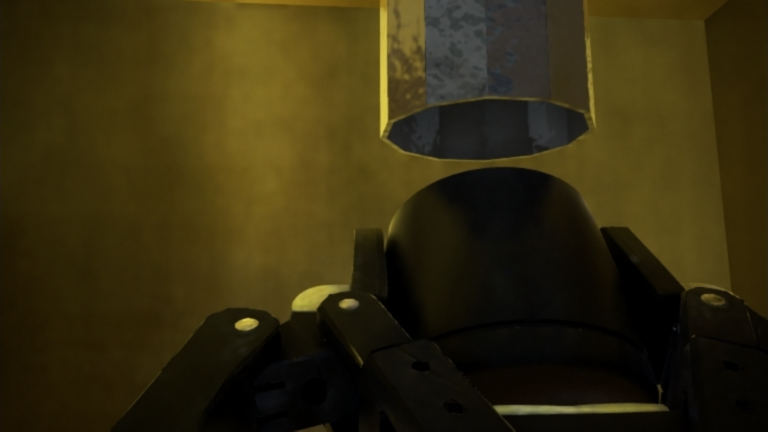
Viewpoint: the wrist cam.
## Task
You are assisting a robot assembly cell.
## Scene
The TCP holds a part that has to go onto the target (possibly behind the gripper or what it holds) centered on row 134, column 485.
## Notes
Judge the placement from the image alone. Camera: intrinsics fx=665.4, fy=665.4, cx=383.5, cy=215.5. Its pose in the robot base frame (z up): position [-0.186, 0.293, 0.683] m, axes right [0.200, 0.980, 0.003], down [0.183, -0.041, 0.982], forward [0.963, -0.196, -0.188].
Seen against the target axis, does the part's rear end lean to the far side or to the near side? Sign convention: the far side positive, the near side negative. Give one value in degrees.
-27
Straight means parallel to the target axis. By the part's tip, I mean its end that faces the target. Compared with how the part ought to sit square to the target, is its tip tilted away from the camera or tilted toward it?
Away from the camera
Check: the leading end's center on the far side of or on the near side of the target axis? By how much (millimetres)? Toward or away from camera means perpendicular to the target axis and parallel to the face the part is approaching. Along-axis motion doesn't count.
16.1 mm to the far side
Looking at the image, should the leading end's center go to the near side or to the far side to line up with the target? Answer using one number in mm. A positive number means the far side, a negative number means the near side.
-16.1
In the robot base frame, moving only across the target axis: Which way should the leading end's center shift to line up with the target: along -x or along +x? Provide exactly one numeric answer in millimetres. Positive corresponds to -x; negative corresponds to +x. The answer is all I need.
16.1
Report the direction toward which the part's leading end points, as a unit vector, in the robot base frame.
[0.45, -0.11, -0.89]
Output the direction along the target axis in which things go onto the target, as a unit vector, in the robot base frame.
[0.00, 0.00, -1.00]
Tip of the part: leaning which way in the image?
Left
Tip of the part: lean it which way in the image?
Right
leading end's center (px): x=487, y=232
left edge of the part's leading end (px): x=388, y=242
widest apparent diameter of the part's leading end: 204 px
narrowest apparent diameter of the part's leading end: 119 px
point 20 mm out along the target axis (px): x=488, y=217
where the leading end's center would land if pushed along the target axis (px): x=484, y=153
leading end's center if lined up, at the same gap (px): x=488, y=221
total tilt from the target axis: 27 deg
